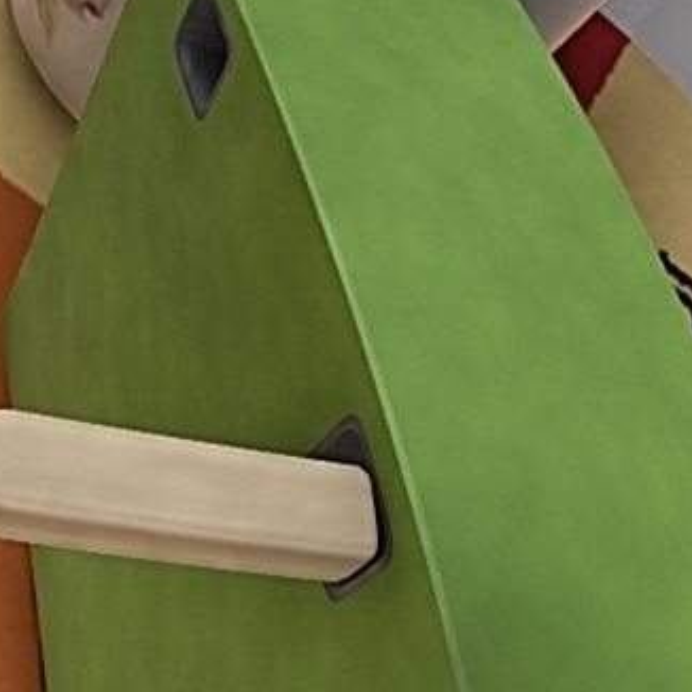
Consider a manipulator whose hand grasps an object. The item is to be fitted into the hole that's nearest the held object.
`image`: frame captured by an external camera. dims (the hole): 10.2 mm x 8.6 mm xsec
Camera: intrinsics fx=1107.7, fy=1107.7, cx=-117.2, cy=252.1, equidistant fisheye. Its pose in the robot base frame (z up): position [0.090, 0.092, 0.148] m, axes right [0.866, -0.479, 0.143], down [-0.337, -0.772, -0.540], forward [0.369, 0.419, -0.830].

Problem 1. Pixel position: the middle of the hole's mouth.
x=343, y=509

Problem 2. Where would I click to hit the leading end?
x=360, y=526

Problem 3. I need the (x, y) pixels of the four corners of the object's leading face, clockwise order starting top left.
x=336, y=498, x=375, y=462, x=387, y=556, x=345, y=588

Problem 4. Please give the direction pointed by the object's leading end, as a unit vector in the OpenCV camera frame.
[0.98, 0.19, 0.07]

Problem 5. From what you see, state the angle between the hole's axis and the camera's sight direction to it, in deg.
58°

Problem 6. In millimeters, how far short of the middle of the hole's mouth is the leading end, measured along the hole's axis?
0.8 mm

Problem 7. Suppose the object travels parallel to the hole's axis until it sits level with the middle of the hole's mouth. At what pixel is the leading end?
x=369, y=525

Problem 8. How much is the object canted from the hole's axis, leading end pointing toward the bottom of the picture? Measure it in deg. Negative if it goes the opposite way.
10

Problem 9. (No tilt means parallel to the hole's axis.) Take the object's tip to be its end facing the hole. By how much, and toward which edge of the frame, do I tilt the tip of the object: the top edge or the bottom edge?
10° toward the top edge

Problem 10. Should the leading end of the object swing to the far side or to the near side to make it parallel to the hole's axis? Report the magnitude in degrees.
far side, 2°

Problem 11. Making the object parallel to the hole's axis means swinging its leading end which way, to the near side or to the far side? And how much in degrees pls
far side, 2°

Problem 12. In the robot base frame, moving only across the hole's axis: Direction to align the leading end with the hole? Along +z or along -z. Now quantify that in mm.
-z, 2.8 mm

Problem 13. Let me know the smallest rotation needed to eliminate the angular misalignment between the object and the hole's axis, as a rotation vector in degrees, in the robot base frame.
[-1, -1, 10]

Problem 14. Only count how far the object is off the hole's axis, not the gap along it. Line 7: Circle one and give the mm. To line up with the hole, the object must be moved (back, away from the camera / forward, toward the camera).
Back, away from the camera, 3.3 mm

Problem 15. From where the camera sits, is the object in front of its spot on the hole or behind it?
in front

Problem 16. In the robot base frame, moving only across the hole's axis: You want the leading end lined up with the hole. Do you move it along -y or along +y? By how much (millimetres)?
+y, 2.0 mm

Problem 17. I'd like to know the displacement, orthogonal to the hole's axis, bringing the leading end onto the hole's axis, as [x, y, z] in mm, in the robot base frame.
[1.0, 2.0, -2.8]

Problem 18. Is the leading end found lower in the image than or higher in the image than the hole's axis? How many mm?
lower, 1.3 mm

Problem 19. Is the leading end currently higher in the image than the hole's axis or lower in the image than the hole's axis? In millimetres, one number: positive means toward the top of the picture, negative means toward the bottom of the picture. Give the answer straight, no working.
-1.3

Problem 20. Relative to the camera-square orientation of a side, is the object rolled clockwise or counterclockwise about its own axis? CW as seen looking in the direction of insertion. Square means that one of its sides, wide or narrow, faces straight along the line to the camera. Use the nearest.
counterclockwise

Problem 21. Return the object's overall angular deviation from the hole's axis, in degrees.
10°
